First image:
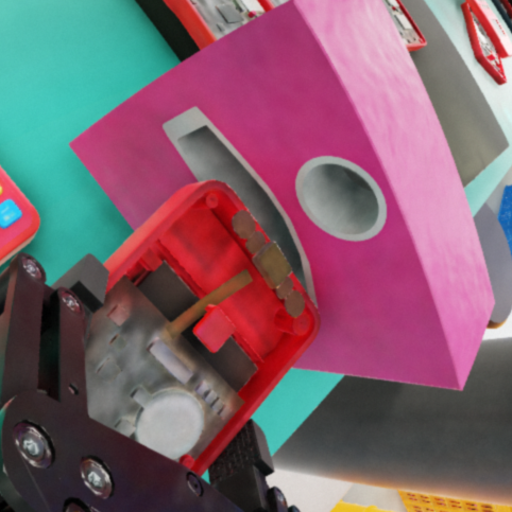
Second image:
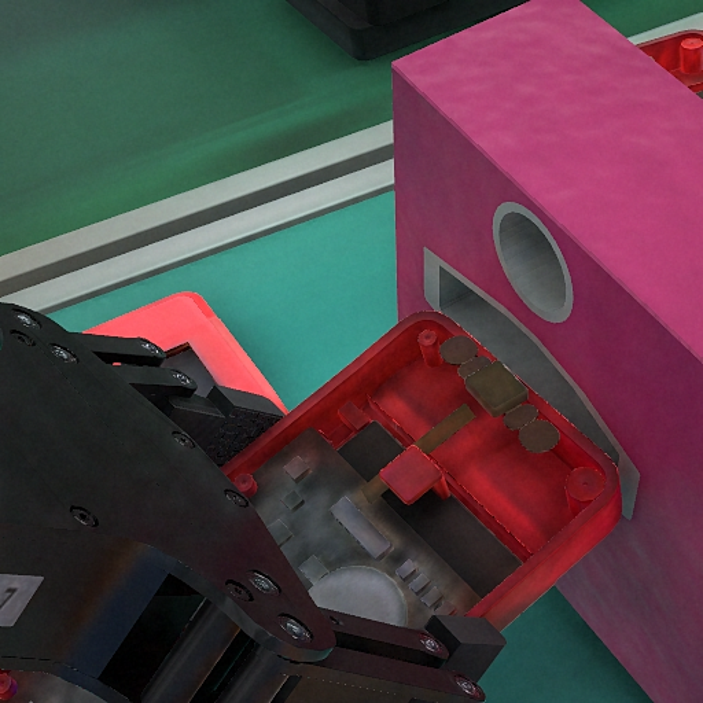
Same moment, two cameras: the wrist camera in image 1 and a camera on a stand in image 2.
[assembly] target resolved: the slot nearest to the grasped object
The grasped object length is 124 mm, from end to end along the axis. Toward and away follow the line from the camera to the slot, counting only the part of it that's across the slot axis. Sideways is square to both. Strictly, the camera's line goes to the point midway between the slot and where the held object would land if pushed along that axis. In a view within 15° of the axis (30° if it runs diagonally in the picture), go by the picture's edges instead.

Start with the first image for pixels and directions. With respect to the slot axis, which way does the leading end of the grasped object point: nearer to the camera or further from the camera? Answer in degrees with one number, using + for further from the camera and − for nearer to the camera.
-13
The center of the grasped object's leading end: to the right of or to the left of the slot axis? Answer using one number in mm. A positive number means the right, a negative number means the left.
11.1
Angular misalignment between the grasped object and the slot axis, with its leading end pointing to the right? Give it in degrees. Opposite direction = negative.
0
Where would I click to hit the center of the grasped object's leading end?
(270, 251)
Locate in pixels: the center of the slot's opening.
(252, 216)
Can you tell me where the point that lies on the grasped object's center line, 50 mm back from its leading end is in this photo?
(158, 378)
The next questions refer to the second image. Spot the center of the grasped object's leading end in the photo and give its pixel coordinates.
(528, 394)
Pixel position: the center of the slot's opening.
(523, 367)
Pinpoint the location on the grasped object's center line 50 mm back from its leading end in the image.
(343, 550)
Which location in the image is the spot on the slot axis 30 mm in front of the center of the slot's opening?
(406, 430)
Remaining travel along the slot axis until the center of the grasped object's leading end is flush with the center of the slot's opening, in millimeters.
6.3 mm
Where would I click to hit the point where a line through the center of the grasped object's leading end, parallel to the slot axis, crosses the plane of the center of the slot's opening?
(553, 380)
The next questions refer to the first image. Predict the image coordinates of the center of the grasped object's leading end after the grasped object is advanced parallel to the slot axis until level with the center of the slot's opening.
(280, 239)
